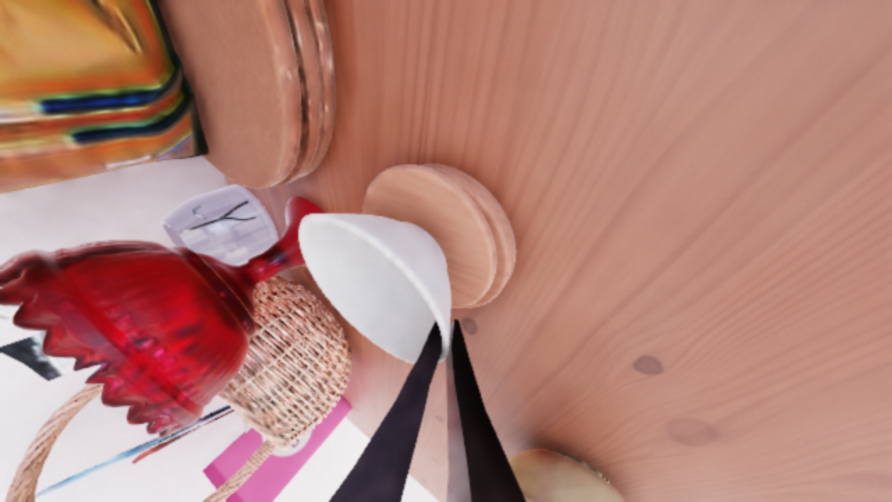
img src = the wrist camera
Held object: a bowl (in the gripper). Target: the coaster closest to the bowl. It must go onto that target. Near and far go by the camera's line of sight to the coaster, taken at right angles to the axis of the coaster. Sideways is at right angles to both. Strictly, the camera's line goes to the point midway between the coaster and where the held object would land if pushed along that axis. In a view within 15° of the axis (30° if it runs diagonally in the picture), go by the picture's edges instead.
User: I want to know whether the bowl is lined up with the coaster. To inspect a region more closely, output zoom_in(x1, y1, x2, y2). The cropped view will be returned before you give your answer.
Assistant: zoom_in(240, 80, 510, 350)
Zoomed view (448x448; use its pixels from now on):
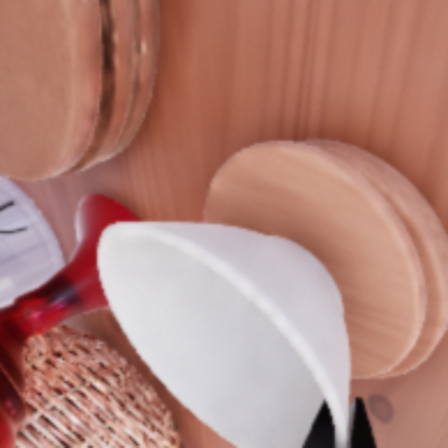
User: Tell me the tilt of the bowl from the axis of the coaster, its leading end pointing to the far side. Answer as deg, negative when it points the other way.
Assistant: -3.6
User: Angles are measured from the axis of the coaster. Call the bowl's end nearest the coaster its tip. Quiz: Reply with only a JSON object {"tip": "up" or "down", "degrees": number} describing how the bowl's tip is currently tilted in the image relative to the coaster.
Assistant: {"tip": "up", "degrees": 2.9}
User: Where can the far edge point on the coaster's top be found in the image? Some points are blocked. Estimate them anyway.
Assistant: (244, 321)
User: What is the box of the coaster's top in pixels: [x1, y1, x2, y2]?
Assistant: [202, 146, 419, 379]
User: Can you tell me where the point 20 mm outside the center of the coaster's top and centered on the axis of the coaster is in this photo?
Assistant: (258, 309)
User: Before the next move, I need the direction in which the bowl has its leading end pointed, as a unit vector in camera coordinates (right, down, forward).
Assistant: [0.53, -0.56, 0.64]
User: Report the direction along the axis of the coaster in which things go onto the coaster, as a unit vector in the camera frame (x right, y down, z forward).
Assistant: [0.53, -0.50, 0.69]
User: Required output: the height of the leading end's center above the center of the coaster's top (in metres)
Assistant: 0.0033
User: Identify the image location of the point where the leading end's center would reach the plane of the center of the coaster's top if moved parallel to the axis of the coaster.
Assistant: (298, 282)
